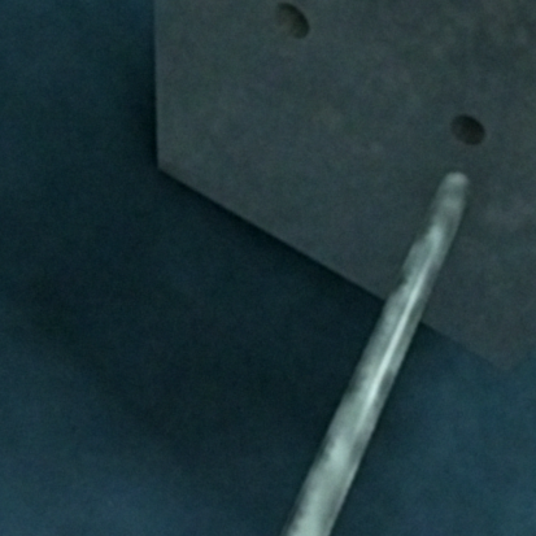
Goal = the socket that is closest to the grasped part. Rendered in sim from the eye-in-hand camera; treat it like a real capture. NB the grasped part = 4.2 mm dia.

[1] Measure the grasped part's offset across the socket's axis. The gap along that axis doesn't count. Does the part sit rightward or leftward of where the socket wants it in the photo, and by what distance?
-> Rightward, 2.4 mm
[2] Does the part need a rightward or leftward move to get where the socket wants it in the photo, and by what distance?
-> Leftward, 2.4 mm
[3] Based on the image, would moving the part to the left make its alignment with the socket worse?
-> No
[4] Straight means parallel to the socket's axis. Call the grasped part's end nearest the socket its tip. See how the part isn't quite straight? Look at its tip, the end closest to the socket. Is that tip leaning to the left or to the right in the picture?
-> Left
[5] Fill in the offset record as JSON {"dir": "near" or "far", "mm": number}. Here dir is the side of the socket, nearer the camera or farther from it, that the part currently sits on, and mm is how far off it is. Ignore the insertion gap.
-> {"dir": "far", "mm": 1.4}
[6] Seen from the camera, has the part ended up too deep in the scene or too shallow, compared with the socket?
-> Too deep
